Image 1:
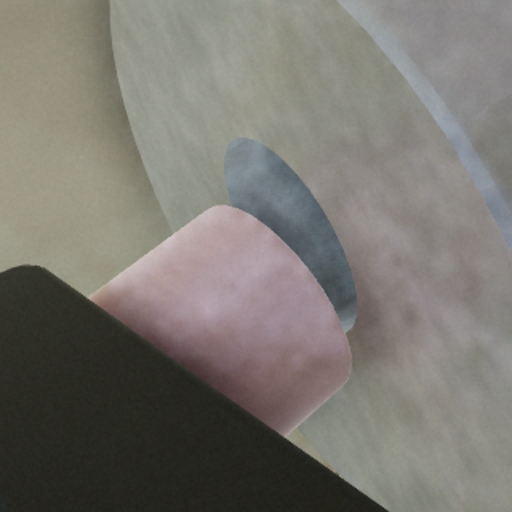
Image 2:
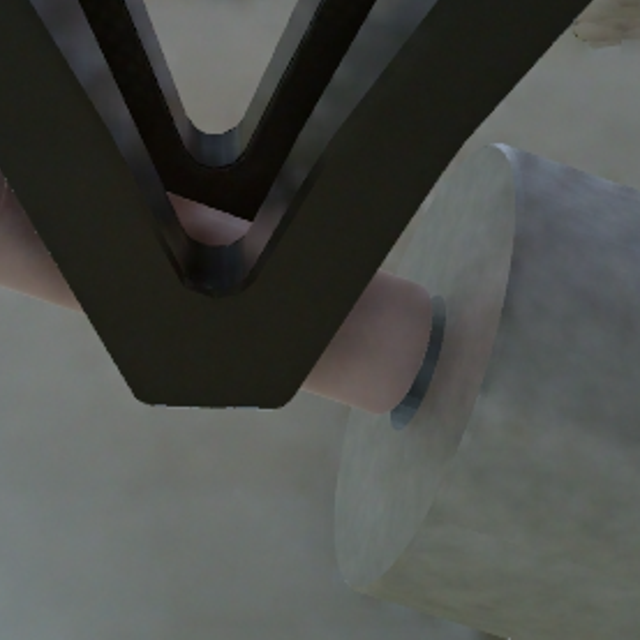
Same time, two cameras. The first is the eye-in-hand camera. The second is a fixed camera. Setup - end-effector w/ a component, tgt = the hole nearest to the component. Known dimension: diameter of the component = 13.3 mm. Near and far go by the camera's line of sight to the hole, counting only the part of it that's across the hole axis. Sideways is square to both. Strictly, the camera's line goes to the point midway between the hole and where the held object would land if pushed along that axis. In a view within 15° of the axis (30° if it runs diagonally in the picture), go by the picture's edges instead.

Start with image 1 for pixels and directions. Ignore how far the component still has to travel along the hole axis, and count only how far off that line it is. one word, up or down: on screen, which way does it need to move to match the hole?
up

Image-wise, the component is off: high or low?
Low

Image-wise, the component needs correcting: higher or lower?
Higher

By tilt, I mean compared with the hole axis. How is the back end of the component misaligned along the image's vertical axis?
Tilted down

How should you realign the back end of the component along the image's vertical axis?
Tilt it up

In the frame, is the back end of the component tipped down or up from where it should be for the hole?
down
